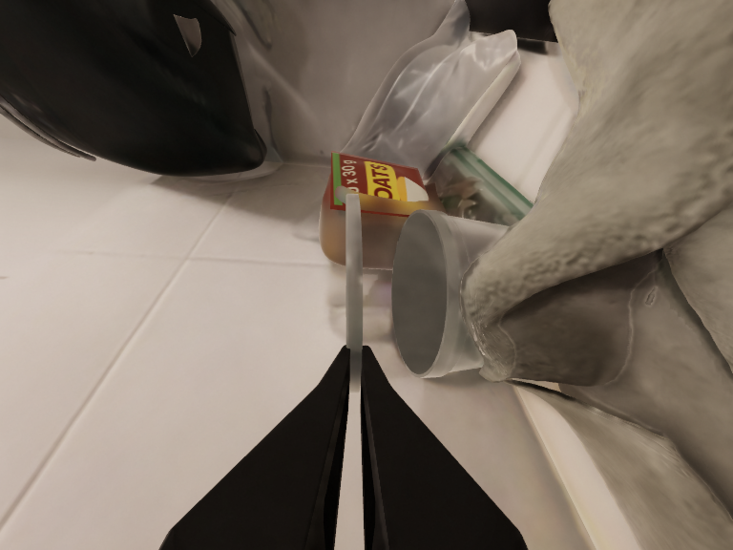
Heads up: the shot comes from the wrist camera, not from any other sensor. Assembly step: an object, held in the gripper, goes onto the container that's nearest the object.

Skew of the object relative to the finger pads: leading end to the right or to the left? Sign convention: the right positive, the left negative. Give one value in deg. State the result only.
86

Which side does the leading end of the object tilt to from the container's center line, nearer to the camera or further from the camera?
Nearer

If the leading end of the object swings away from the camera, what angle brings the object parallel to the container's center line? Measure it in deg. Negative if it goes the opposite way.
3

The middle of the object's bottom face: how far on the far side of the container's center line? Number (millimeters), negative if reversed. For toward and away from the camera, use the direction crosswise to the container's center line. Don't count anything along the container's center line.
-10.6

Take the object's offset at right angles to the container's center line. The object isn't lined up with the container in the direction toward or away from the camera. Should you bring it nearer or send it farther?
Farther

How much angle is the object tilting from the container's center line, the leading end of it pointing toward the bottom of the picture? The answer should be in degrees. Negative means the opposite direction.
-1

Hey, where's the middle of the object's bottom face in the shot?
(356, 290)

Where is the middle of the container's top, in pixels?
(410, 291)

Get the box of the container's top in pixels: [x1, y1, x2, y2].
[391, 209, 448, 377]

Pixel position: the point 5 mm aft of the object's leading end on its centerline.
(348, 290)

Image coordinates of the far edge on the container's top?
(391, 291)

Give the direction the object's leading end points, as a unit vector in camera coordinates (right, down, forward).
[1.00, 0.00, 0.09]

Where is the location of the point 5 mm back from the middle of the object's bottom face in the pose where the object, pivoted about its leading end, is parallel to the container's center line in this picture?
(348, 290)

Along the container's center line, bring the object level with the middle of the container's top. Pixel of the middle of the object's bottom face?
(415, 291)
